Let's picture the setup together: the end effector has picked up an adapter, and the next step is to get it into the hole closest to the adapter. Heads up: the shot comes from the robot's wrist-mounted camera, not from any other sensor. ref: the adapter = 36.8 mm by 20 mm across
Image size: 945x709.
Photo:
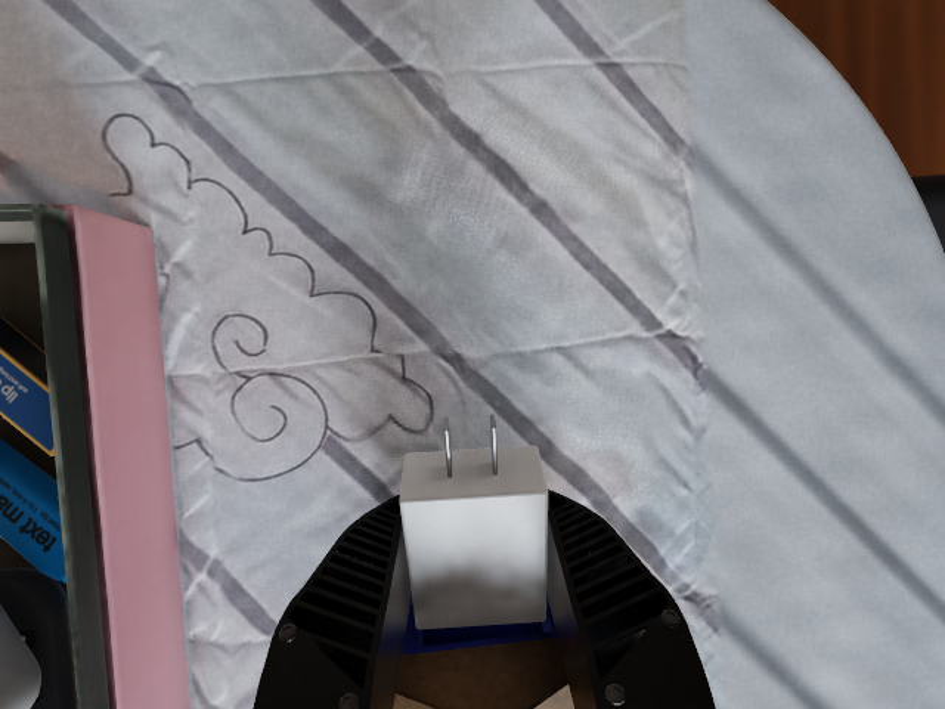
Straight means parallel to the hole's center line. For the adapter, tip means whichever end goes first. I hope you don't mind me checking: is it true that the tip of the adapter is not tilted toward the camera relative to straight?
Yes
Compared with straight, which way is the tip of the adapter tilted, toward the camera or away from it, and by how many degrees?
Away from the camera, 9°
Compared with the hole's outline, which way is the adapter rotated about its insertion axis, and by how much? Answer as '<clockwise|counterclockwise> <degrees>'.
clockwise 3
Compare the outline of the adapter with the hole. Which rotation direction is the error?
Clockwise
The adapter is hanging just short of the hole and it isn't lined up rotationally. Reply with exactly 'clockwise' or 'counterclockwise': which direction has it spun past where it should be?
clockwise
